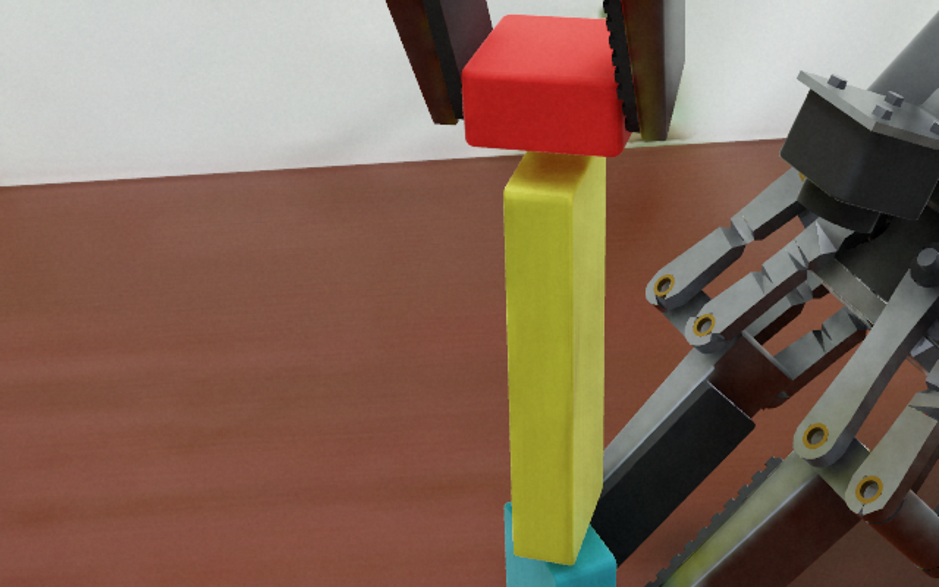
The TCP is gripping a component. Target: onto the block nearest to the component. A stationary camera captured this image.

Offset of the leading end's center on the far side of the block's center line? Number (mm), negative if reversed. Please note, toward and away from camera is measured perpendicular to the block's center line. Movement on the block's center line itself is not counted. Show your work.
Leading end at (560, 120), block at (556, 158)
Gap along the axis ≈ 6.7 mm
Pushed straight on, it lands at (561, 152)
Its miss has a component of 5.6 px farther from the camera
Scale that way ≈ 2.39 px/mm
Offset = 5.6 / 2.39 = 2.3 mm
So: 2.3
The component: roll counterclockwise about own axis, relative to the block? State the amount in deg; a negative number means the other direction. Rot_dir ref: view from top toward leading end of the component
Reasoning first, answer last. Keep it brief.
Across its leading end, its midline runs from (485, 115) to (638, 125)
Matched to the block, that would run from (485, 115) to (638, 125)
So it's rolled about 0°
So: 0
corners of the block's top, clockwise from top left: (540, 123), (607, 129), (572, 196), (501, 188)
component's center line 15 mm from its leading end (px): (558, 45)
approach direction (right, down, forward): [0.04, 0.85, 0.52]
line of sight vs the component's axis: 65°
